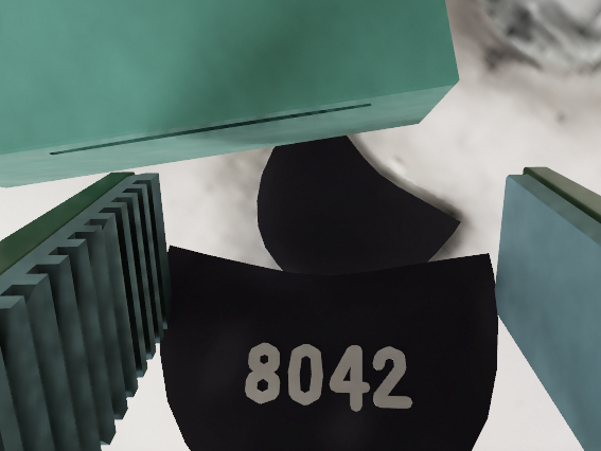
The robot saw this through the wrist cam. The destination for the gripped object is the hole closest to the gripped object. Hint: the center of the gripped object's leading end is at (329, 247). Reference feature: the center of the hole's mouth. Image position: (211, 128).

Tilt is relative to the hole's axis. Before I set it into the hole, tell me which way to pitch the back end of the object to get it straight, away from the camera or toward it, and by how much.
Away from the camera by 14°
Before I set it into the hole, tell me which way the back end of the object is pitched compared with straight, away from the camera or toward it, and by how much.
Toward the camera by 14°
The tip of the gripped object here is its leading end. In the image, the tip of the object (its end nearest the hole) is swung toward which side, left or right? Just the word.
right
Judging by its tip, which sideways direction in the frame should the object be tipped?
Left
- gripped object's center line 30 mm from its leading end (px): (322, 447)
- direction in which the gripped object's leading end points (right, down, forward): [0.04, -0.94, 0.33]
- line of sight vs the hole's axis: 77 degrees
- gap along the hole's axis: 22.6 mm
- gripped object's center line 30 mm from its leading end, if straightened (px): (359, 432)
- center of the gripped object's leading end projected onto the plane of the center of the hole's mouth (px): (307, 113)
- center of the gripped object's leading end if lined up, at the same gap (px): (231, 263)
